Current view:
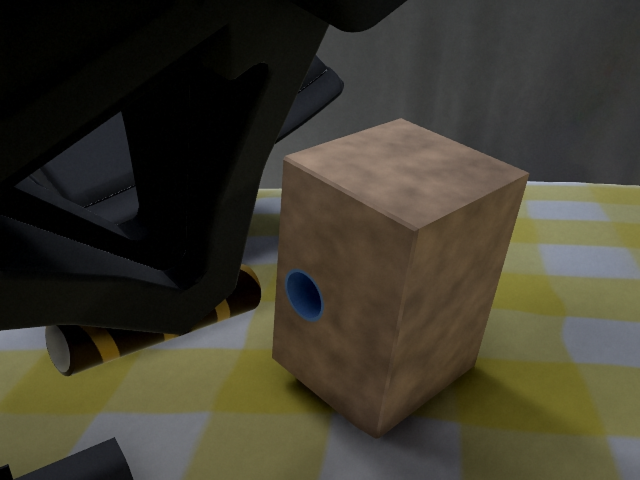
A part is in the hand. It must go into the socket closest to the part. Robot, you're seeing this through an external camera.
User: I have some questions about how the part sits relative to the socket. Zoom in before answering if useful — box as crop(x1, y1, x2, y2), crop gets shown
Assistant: crop(200, 160, 390, 350)
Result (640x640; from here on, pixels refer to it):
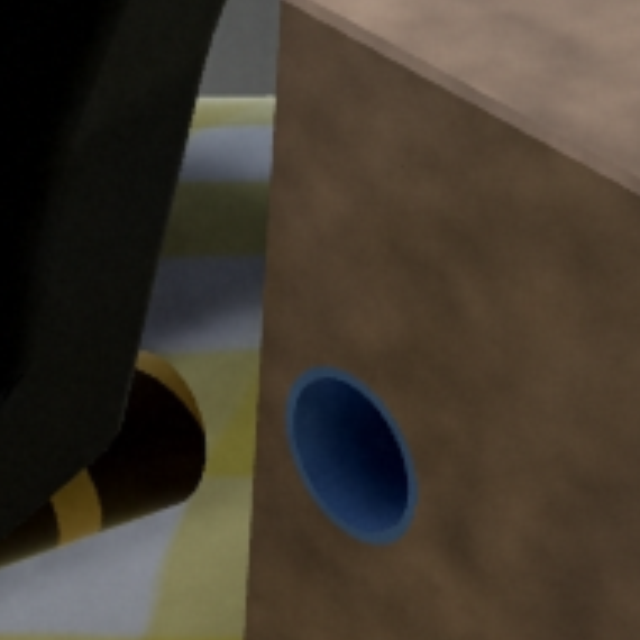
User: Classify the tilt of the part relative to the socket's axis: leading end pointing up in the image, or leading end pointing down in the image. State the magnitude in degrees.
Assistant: Down, 5°
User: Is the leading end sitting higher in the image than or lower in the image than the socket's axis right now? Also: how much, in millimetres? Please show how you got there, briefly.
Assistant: Leading end at [170, 423], socket at [349, 456]
Gap along the axis ≈ 14.3 mm
Pushed straight in, it lands at [331, 347]
Its miss has a component of 105.7 px up in the image
Scale that way ≈ 14.3 px/mm
Offset = 105.7 / 14.3 = 7.4 mm
=> Higher, 7.4 mm
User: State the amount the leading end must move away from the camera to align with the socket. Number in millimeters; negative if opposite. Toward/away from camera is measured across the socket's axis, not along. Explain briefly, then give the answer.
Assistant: Leading end at [170, 423], socket at [349, 456]
Gap along the axis ≈ 14.3 mm
Pushed straight in, it lands at [331, 347]
Its miss has a component of 31.0 px toward the camera
Scale that way ≈ 8.27 px/mm
Offset = 31.0 / 8.27 = 3.7 mm
=> 3.7
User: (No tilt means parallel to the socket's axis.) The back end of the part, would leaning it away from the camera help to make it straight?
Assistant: Yes
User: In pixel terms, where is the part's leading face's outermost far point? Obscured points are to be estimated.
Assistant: [127, 444]
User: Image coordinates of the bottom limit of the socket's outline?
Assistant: [386, 531]
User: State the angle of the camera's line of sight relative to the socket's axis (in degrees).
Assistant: 55°
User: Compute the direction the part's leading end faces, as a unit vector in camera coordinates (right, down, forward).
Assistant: [0.67, -0.19, 0.72]
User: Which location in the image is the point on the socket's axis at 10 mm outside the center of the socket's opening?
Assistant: [241, 511]
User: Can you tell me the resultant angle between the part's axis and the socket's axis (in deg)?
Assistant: 10°
